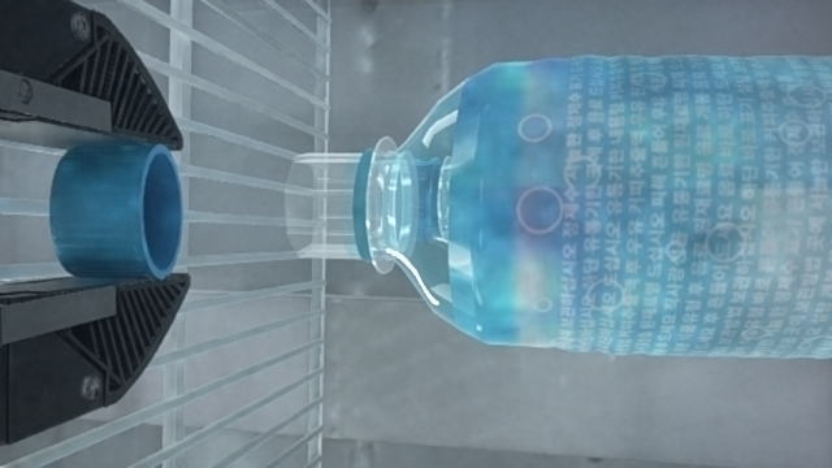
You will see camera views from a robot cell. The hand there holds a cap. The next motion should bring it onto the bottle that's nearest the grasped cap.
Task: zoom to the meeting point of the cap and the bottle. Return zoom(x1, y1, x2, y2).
zoom(0, 0, 420, 420)
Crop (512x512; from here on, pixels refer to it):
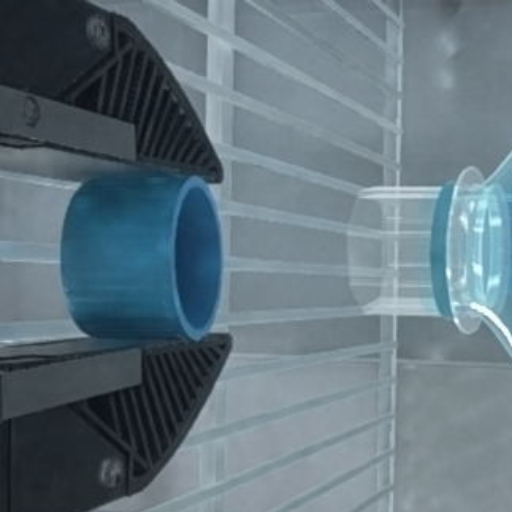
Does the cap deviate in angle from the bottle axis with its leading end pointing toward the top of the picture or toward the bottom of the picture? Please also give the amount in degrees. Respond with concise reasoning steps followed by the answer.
Leading end at x=199, y=258
20 mm back along its center line: x=94, y=259
If it were straight, that would be at x=106, y=257
The difference has a component of 2.3 px toward the bottom of the picture
At about 5.15 px/mm, that's 2.3 / 5.15 = 0.4 mm
Its back end leans asin(0.4 / 20) = 1° that way, so its leading end points toward the top of the picture
=> up, 1°
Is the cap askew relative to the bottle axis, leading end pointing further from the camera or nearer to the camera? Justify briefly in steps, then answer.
Leading end at x=199, y=258
20 mm back along its center line: x=94, y=259
If it were straight, that would be at x=106, y=257
The difference has a component of 14.7 px nearer to the camera
At about 3.27 px/mm, that's 14.7 / 3.27 = 4.5 mm
Its back end leans asin(4.5 / 20) = 13° that way, so its leading end points further from the camera
=> further
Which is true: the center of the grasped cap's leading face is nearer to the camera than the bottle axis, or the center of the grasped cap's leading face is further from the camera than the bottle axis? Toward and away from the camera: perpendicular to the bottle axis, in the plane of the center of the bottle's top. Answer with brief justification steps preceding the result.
Leading end at x=199, y=258, bottle at x=369, y=249
Gap along the axis ≈ 29.7 mm
Pushed straight on, it lands at x=345, y=260
Its miss has a component of 23.6 px nearer to the camera
Scale that way ≈ 1.85 px/mm
Offset = 23.6 / 1.85 = 12.8 mm
=> nearer
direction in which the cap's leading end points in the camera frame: [1.00, -0.01, 0.03]
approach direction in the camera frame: [0.98, 0.02, -0.20]
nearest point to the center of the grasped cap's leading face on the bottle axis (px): x=232, y=247
